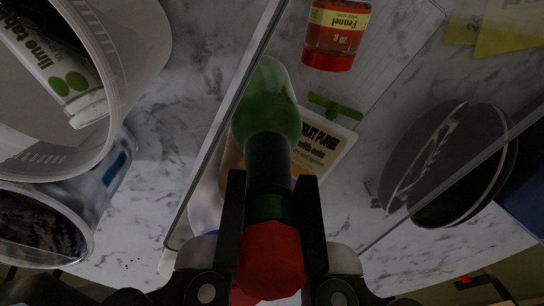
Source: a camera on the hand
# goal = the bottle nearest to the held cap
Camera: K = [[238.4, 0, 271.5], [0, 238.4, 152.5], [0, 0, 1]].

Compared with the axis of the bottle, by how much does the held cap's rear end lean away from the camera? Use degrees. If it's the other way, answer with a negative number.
-6
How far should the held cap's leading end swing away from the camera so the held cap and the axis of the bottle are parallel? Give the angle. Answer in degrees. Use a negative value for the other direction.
-6
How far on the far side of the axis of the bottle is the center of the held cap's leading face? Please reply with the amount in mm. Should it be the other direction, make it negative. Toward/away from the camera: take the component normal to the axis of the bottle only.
-0.2
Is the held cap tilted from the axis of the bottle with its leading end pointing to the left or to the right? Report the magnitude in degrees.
0 deg
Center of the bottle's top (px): (271, 234)
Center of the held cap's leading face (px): (269, 244)
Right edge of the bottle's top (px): (297, 233)
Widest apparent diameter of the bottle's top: 52 px
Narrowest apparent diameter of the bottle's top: 32 px
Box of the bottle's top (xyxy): [245, 217, 296, 249]
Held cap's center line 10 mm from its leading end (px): (270, 268)
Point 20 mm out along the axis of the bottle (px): (273, 288)
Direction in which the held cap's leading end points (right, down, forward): [-0.03, -0.48, 0.87]
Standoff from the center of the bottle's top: 4.4 mm
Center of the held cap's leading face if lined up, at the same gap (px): (271, 244)
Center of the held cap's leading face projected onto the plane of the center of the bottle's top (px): (269, 234)
